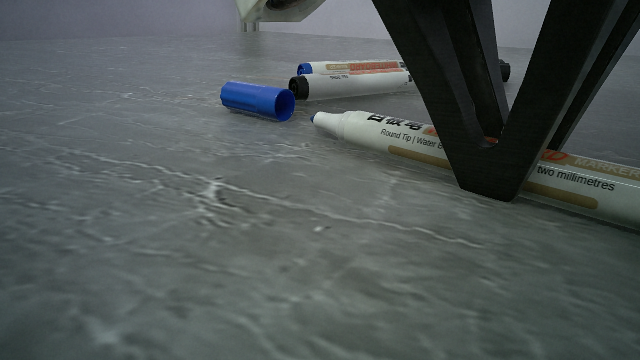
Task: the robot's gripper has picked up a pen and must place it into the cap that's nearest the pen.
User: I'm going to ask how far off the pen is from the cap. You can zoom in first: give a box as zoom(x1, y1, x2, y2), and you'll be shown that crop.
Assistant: zoom(240, 50, 400, 210)
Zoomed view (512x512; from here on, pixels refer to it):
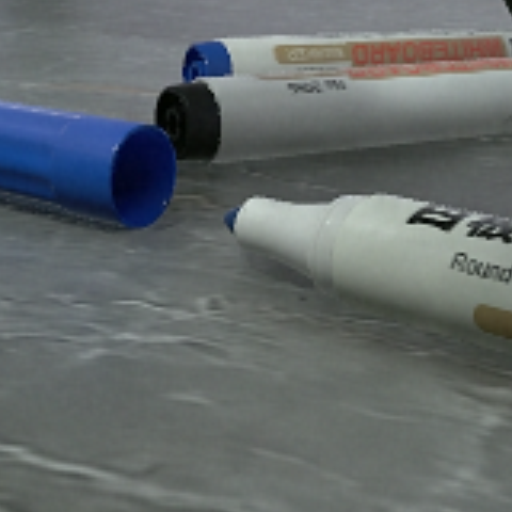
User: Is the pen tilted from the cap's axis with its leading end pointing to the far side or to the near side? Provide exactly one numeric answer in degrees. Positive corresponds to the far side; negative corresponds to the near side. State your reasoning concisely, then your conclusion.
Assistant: If it were straight, the pen would be seen about 54° from end-on
It's seen about 46° from end-on
Its rear end leans 54 - 46 = 8° to the near side, so its leading end points to the far side
Answer: 8
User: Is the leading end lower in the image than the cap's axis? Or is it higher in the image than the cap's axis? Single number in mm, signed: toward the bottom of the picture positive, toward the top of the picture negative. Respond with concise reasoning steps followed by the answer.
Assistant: Leading end at [226, 217], cap at [143, 177]
Gap along the axis ≈ 17.3 mm
Pushed straight in, it lands at [123, 196]
Its miss has a component of 23.0 px toward the bottom of the picture
Scale that way ≈ 7.58 px/mm
Offset = 23.0 / 7.58 = 3.0 mm
Answer: 3.0
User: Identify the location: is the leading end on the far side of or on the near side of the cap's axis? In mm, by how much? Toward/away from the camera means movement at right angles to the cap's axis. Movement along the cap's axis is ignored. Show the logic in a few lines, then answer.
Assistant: Leading end at [226, 217], cap at [143, 177]
Gap along the axis ≈ 17.3 mm
Pushed straight in, it lands at [123, 196]
Its miss has a component of 16.9 px to the near side
Scale that way ≈ 4.88 px/mm
Offset = 16.9 / 4.88 = 3.5 mm
Answer: Near side, 3.5 mm
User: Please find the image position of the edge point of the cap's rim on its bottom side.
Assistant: [135, 222]
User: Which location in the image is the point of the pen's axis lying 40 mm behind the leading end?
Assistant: [488, 282]
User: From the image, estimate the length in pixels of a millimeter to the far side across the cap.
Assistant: 4.8
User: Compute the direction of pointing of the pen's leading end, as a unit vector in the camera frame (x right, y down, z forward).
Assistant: [-0.71, -0.27, 0.65]
